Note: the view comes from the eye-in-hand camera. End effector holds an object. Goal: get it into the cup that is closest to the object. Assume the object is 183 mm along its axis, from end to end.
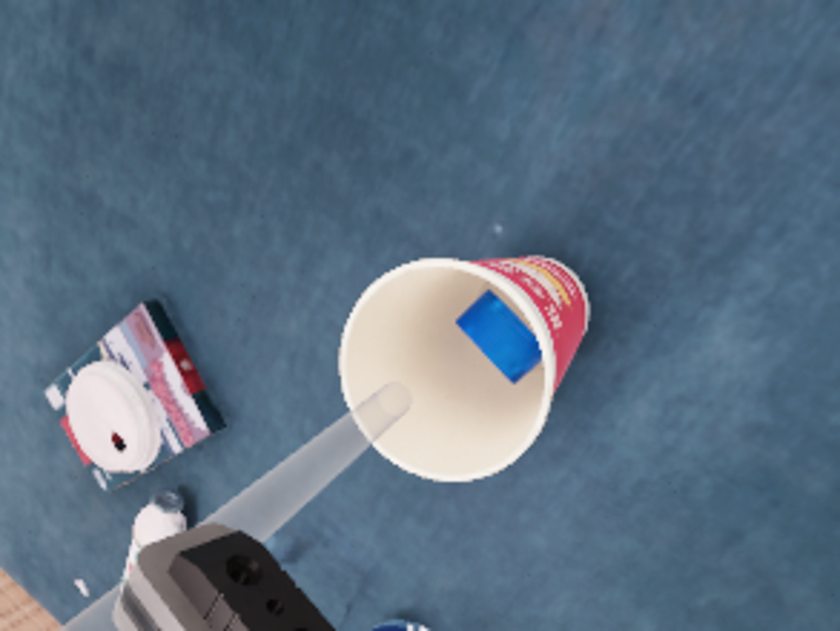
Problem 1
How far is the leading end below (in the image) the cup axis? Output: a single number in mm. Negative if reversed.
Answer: -0.9

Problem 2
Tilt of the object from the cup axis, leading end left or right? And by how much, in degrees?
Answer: 6 deg left

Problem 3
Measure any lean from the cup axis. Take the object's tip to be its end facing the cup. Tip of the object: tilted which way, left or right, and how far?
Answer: 6° to the left
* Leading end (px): (395, 398)
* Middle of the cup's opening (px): (436, 377)
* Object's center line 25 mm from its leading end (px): (365, 424)
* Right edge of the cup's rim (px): (543, 397)
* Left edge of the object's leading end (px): (379, 396)
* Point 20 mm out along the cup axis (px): (411, 394)
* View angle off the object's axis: 26 deg
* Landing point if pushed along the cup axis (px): (432, 374)
